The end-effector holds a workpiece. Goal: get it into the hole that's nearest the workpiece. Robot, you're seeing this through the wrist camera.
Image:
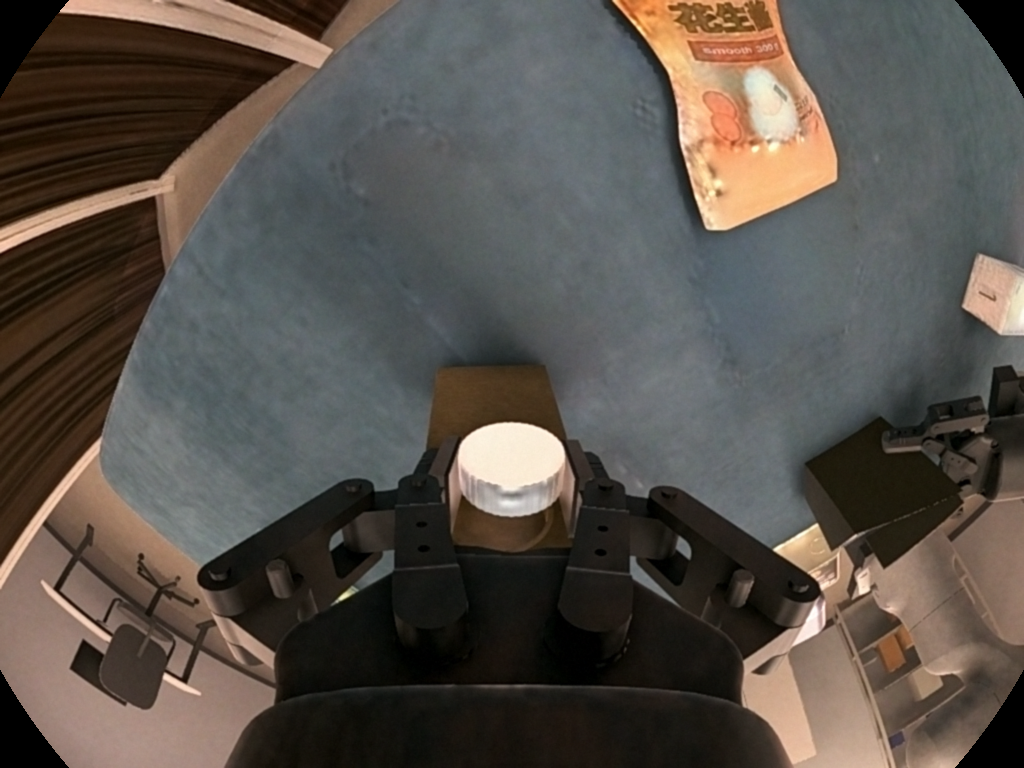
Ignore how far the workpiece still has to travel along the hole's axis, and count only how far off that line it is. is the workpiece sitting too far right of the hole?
yes
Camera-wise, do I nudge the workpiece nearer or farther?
nearer
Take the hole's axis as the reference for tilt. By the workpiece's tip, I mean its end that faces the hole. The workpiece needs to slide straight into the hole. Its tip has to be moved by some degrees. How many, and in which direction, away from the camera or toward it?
5 degrees, away from the camera.
